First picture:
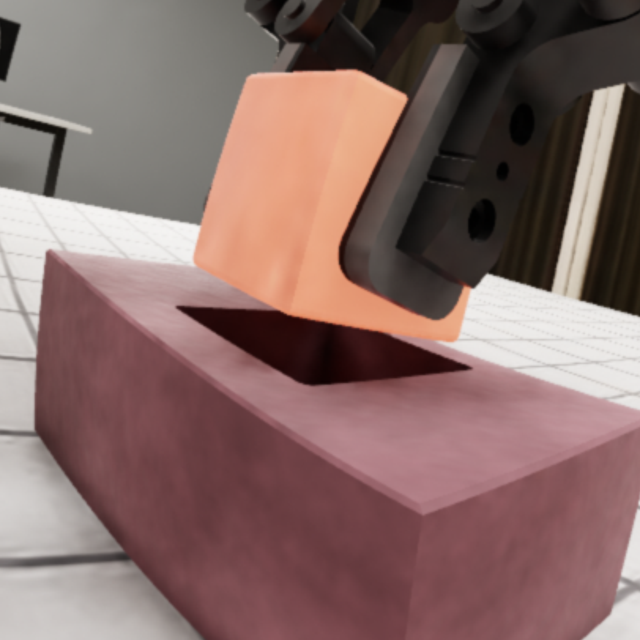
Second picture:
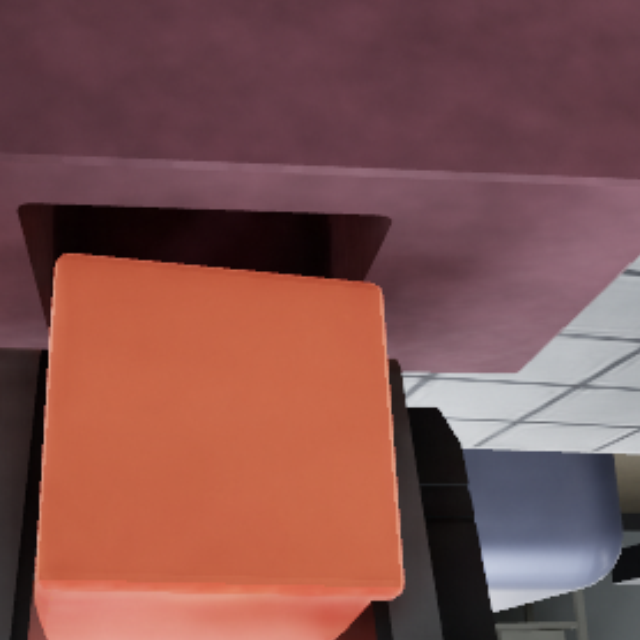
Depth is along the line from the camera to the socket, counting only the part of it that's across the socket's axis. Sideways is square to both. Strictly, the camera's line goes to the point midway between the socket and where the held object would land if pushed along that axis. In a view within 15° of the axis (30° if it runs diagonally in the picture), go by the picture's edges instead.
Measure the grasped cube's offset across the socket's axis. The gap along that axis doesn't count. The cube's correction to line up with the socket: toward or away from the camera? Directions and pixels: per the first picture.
Away
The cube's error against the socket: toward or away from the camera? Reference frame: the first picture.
Toward
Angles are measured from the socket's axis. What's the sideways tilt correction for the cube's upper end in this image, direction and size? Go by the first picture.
Left, 4°
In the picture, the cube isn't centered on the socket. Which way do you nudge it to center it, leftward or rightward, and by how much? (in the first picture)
Rightward, 1 mm
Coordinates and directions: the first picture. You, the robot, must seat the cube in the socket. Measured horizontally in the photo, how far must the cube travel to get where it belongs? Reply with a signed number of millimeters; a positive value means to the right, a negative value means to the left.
+1 mm
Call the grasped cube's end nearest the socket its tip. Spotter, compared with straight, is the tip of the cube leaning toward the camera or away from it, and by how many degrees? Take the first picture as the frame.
Toward the camera, 5°
